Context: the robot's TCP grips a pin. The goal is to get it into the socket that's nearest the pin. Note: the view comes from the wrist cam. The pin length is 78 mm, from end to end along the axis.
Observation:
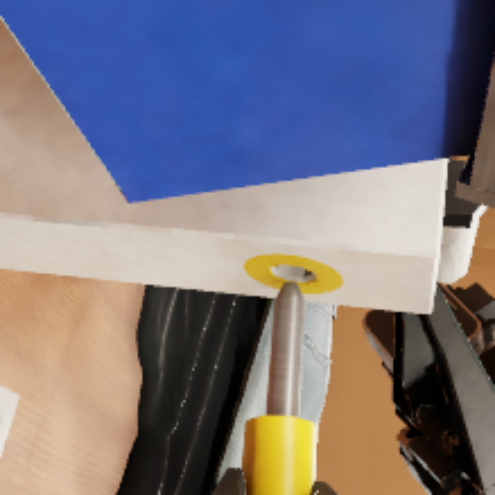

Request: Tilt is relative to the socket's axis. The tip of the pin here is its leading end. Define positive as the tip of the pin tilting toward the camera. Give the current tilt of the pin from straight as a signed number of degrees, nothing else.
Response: -6.2
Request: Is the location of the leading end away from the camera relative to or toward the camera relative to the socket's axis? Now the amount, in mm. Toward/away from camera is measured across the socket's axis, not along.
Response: 0 mm
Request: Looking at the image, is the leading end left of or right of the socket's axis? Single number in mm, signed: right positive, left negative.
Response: 0
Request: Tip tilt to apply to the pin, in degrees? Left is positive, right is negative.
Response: -5.1°
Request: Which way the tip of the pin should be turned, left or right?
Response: It should be turned to the right.
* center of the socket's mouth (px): (293, 274)
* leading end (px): (290, 284)
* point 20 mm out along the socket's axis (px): (280, 349)
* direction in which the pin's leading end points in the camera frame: [0.07, -0.87, 0.48]
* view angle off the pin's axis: 64.2°
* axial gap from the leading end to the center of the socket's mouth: 3 mm
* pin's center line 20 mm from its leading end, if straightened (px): (278, 360)
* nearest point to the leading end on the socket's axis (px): (291, 284)
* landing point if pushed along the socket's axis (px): (292, 274)
